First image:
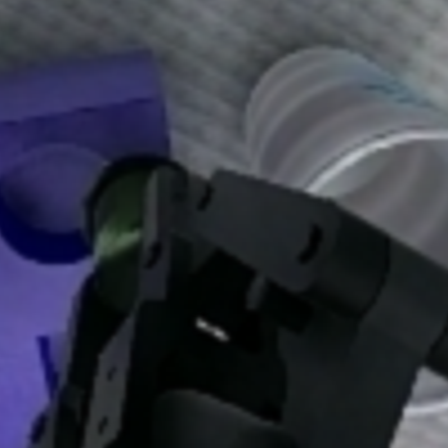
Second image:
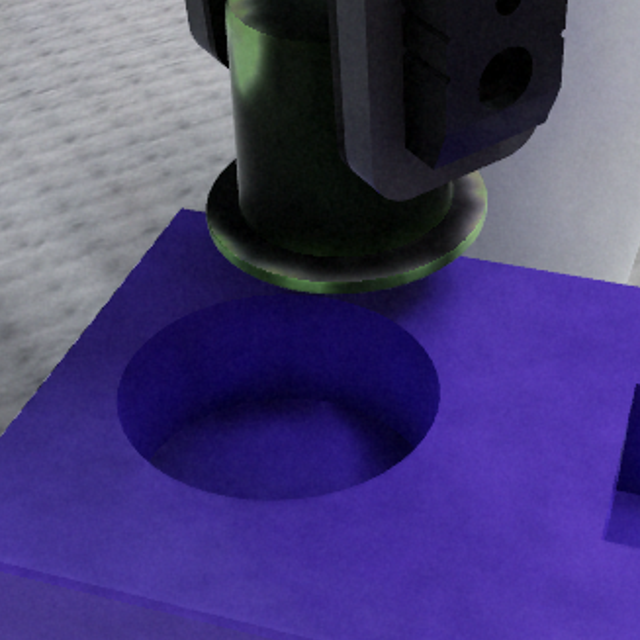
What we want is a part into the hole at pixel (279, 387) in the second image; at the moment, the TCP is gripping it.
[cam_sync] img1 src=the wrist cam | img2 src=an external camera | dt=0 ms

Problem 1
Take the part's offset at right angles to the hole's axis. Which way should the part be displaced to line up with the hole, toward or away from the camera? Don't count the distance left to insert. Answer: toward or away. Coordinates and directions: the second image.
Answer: toward
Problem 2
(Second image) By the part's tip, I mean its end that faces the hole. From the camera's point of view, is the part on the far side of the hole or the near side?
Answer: The far side
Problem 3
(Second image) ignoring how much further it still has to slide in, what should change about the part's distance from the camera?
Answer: make it closer
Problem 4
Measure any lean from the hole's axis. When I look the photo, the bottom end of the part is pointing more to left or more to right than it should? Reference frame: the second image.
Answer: right
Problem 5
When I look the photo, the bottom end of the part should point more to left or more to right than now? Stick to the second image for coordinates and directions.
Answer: left
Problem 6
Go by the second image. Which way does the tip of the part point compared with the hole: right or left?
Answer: Right
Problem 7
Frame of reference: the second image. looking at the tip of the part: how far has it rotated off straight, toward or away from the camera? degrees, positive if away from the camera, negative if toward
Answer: +3.1°
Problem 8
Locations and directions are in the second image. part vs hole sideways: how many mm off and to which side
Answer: 8 mm, right
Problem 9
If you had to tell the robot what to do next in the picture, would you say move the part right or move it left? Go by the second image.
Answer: I'd say move it left.
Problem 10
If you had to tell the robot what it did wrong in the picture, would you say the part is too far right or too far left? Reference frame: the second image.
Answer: I'd say it's too far right.
